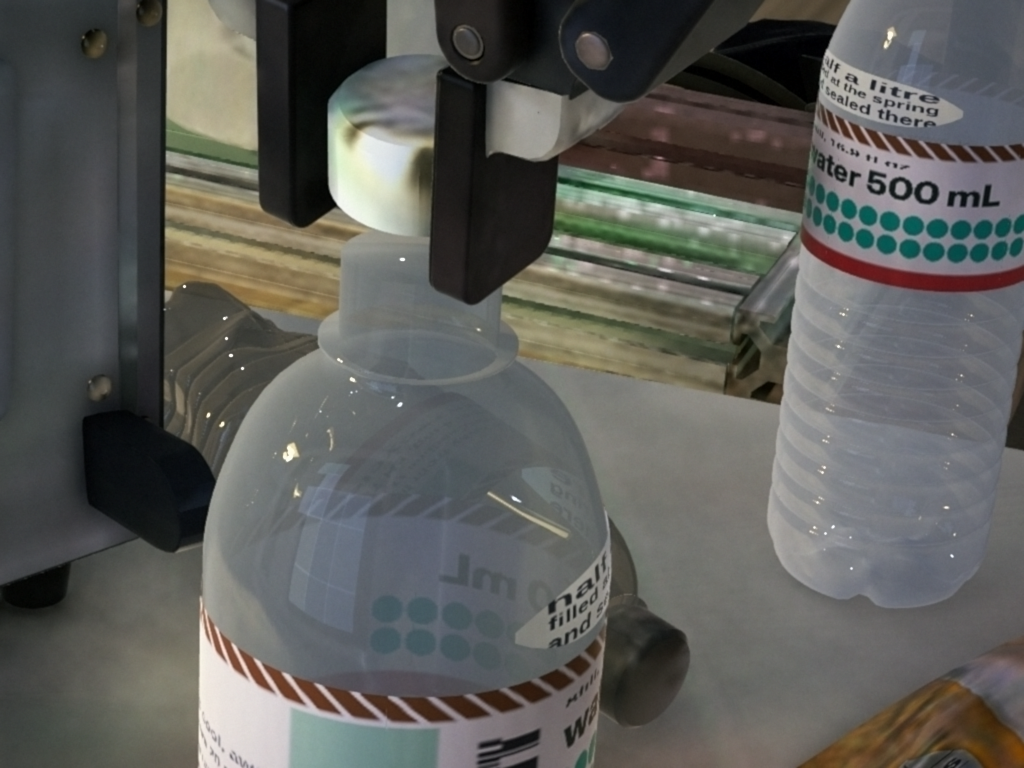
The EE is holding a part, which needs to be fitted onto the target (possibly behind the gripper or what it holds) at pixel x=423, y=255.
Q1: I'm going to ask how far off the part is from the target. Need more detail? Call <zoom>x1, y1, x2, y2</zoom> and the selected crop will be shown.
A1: <zoom>200, 0, 540, 340</zoom>
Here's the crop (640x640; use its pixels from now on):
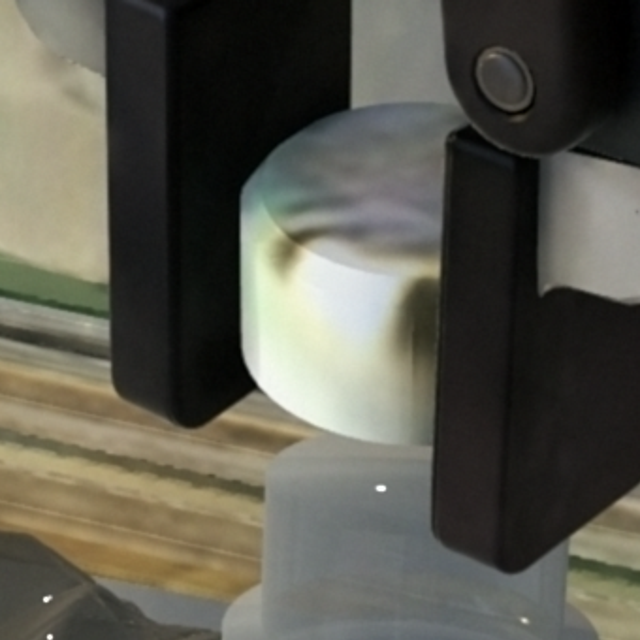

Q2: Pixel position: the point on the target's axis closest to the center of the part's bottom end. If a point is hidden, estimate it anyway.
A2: (427, 343)

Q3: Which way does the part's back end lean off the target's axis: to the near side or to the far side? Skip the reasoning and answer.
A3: near side

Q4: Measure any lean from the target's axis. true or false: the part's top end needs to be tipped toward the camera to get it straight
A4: false

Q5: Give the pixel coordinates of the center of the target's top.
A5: (419, 481)

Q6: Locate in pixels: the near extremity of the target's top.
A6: (416, 540)

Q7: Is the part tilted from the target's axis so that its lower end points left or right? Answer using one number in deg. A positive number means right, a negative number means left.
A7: +1

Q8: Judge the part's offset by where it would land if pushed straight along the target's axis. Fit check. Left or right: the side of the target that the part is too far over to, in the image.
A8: Left

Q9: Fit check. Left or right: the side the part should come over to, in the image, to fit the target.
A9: Right

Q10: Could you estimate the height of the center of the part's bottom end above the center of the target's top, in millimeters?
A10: 11 mm

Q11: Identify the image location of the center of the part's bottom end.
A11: (418, 341)

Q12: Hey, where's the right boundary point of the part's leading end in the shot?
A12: (594, 348)

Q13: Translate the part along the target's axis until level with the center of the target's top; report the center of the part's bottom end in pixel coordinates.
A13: (411, 479)

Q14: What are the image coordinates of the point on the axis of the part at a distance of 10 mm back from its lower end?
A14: (420, 233)

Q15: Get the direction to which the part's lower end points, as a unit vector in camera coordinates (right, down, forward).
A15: [-0.04, 0.77, 0.64]

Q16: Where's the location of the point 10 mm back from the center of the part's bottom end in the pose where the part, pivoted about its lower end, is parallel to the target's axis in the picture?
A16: (425, 217)

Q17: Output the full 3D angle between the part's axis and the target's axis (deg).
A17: 15 degrees
